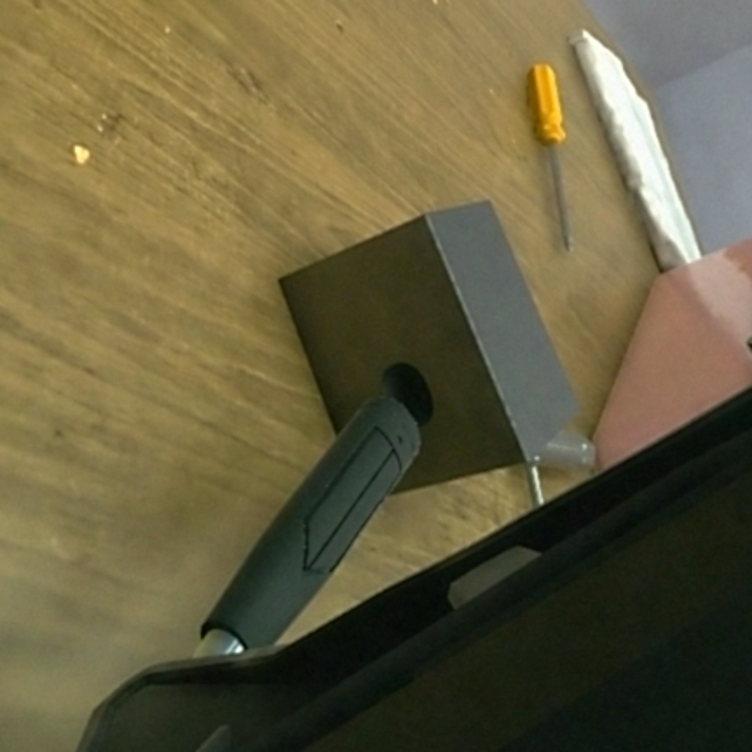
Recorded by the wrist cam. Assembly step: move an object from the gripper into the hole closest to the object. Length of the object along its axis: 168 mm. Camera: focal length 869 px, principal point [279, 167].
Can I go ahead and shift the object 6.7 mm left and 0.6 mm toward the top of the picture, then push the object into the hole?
No. Swing the object's rear end 4° left and 12° toward the top of the picture, pivoting on its leading end. Then make that move, and guide it straight in.
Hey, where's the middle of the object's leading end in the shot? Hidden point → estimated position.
[393, 424]
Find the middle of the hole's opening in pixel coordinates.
[406, 395]
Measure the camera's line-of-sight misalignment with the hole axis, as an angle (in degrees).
30°
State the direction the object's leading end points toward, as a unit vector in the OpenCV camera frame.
[0.49, -0.25, 0.84]
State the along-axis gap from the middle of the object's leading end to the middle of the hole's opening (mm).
22.9 mm
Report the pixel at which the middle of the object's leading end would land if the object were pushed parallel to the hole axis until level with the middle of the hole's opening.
[428, 401]
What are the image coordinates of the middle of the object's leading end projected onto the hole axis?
[370, 417]
